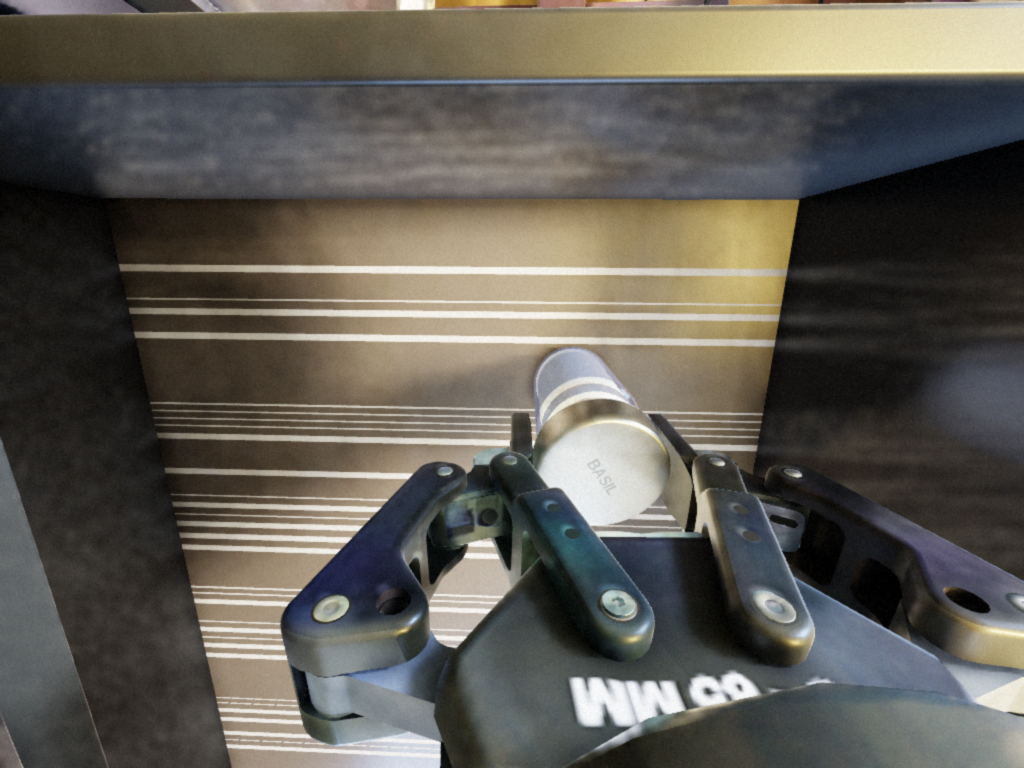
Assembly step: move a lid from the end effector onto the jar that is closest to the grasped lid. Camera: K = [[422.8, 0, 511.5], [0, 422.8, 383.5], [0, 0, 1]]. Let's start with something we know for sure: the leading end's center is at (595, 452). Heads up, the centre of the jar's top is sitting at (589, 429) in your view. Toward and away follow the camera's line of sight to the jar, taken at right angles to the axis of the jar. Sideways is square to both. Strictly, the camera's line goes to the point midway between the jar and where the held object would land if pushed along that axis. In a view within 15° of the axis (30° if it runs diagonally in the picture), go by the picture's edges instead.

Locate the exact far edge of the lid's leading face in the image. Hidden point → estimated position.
(612, 496)

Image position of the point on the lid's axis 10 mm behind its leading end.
(600, 469)

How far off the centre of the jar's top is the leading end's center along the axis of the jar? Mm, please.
24.2 mm

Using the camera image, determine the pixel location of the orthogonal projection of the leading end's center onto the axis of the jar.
(598, 454)

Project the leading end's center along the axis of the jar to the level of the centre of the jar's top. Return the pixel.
(586, 427)

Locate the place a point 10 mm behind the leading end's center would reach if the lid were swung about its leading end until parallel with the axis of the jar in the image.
(599, 464)

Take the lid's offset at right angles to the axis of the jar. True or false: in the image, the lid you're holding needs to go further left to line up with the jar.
False

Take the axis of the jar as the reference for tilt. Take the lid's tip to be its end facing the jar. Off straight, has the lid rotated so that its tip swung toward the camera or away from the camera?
Toward the camera

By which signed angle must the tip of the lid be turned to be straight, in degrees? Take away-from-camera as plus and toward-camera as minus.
+13°

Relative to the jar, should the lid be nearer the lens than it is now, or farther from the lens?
Farther

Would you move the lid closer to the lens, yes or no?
No
